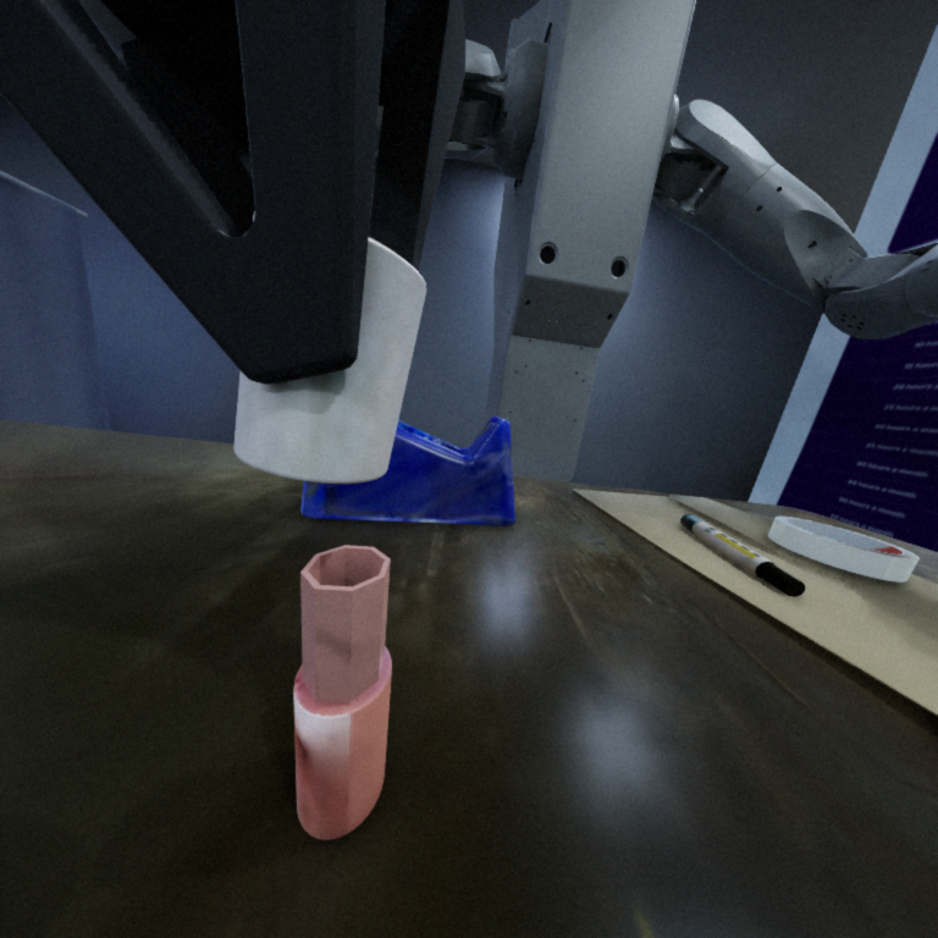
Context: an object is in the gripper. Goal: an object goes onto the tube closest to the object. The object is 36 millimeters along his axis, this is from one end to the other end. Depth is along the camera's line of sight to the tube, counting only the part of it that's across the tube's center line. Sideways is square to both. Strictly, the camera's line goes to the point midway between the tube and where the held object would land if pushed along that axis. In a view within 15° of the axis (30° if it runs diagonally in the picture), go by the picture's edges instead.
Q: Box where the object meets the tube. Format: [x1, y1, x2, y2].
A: [40, 280, 540, 780]
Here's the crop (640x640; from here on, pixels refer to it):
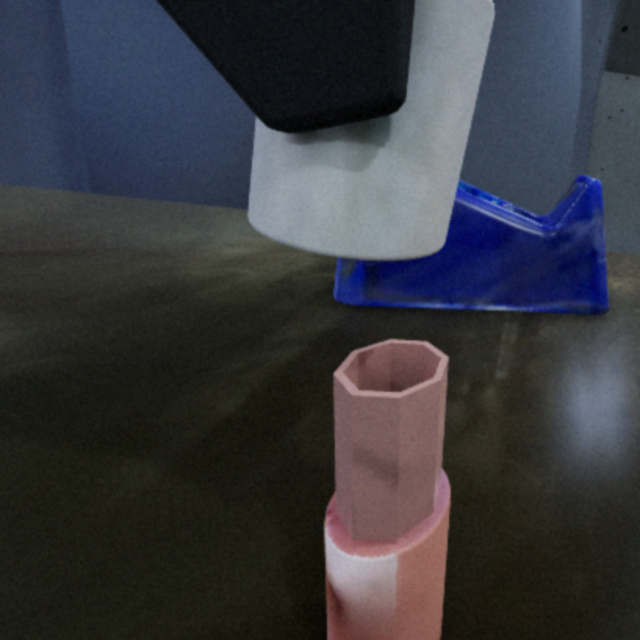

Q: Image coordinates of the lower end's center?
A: (357,229)

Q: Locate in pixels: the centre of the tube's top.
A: (395,364)

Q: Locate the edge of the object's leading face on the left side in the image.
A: (250,215)

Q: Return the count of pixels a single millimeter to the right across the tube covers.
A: 5.5

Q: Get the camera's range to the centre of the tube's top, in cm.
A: 8.3 cm

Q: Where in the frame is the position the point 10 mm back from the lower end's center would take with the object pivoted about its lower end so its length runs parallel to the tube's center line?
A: (357,163)

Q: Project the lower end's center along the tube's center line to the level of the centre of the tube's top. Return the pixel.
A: (357,395)

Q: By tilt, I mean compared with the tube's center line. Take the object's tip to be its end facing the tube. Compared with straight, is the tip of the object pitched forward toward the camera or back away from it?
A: The tip is pitched back away from the camera.

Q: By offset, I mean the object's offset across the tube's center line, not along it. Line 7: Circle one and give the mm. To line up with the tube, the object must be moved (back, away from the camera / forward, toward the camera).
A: Back, away from the camera, 8.2 mm

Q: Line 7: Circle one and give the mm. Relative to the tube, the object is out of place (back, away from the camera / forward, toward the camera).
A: Forward, toward the camera, 8.2 mm

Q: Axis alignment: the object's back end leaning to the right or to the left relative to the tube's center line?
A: Right

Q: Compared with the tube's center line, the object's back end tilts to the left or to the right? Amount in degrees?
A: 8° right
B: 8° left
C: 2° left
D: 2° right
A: A

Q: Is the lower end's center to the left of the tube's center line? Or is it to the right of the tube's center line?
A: Left

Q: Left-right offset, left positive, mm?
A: 6.2 mm
